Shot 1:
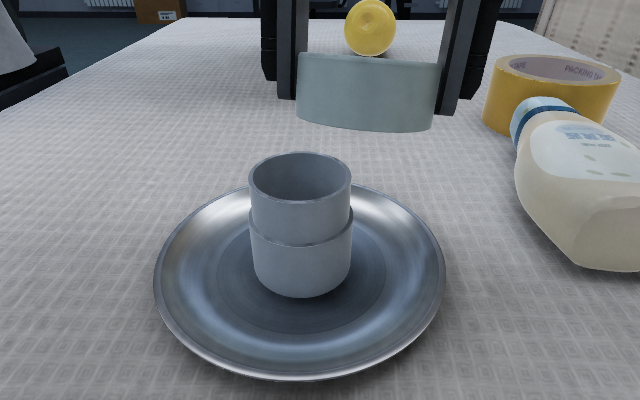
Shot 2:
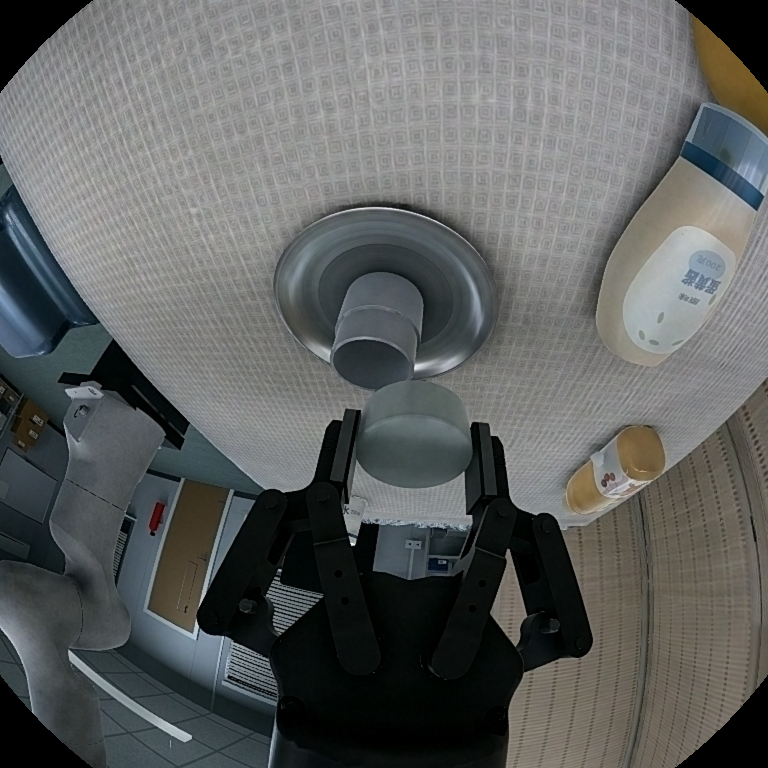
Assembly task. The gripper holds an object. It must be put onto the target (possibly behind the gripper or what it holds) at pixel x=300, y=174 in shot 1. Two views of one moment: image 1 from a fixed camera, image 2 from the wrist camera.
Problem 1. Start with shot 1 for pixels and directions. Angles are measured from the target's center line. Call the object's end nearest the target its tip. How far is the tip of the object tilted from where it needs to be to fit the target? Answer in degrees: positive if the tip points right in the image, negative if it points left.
-4°
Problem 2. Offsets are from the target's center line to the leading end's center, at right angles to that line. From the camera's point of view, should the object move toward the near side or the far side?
Toward the far side.
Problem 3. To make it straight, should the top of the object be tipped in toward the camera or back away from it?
It should be tipped 14 degrees in toward the camera.
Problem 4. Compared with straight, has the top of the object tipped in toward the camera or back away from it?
It has tipped 14 degrees back away from the camera.
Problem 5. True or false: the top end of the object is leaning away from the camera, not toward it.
True
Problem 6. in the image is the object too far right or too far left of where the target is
too far right
